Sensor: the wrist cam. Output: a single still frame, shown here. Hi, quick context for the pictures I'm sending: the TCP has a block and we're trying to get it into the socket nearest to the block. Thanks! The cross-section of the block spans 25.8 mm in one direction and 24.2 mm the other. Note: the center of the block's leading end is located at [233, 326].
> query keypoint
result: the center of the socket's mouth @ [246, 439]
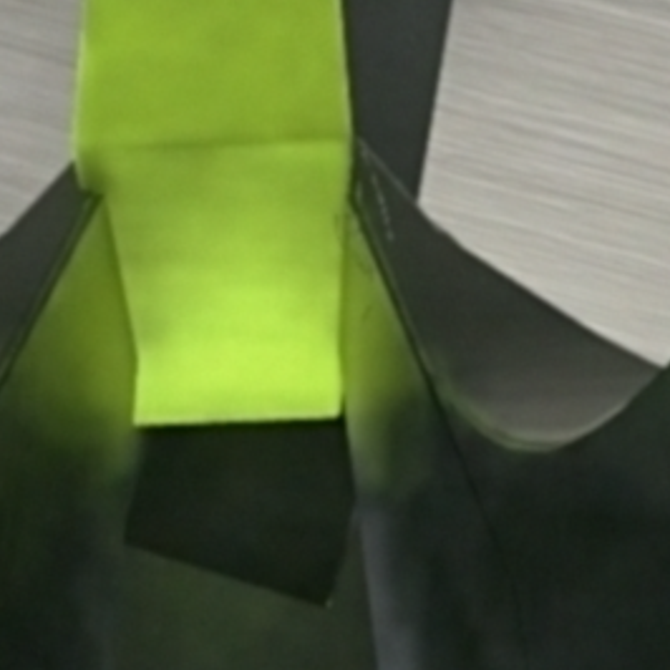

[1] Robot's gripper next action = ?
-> Tilt the block's tail end 4 degrees right and 9 degrees toward the camera, pivoting on its leading end. Turn it 18 degrees clockwise, as seen from its tail end. Move the block 2 mm right and 13 mm toward the camera. Then push it straight in.
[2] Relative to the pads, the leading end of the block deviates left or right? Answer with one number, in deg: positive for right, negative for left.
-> 0
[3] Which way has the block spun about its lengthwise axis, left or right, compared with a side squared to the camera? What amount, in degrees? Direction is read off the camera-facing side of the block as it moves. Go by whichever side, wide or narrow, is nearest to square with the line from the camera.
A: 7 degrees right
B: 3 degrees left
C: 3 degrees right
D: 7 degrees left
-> B
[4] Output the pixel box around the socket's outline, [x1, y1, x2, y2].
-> [81, 289, 398, 609]
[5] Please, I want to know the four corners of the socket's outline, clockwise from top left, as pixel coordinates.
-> [170, 289], [398, 356], [332, 609], [81, 530]
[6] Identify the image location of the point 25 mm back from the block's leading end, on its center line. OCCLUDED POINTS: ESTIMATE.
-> [224, 201]
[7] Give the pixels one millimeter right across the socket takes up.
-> 8.6
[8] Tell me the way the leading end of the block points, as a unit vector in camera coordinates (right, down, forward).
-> [0.01, 0.66, 0.75]
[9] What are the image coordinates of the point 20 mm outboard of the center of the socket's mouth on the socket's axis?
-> [252, 378]
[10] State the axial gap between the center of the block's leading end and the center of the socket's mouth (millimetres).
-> 3
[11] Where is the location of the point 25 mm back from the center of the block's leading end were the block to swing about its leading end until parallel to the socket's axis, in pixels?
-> [238, 232]
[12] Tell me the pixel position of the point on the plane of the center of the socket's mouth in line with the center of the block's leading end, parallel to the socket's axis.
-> [233, 334]
